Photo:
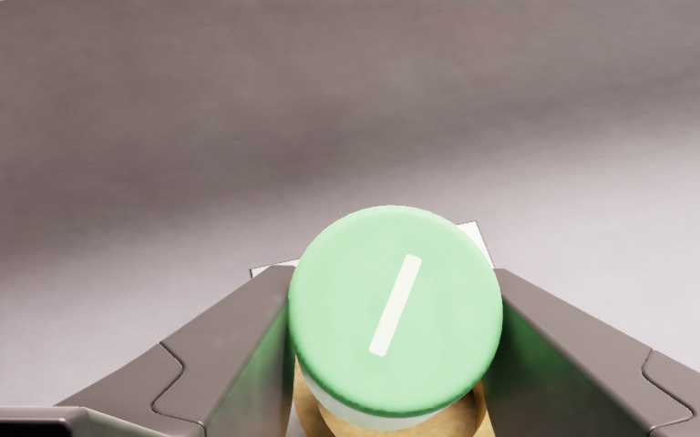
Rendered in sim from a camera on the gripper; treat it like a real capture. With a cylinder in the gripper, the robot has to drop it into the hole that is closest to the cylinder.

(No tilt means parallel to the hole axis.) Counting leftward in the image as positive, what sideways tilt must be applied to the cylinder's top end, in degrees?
3°

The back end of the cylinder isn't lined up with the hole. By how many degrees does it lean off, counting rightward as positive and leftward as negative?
+3°

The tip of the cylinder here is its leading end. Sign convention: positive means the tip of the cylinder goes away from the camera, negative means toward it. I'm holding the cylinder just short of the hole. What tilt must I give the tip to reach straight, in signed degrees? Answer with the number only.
-12

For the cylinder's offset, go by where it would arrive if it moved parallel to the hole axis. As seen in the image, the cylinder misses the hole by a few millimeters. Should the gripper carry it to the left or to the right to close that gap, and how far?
To the right, 4.3 mm

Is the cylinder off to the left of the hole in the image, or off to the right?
It's off to the left.

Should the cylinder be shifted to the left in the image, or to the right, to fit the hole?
It should be shifted to the right.
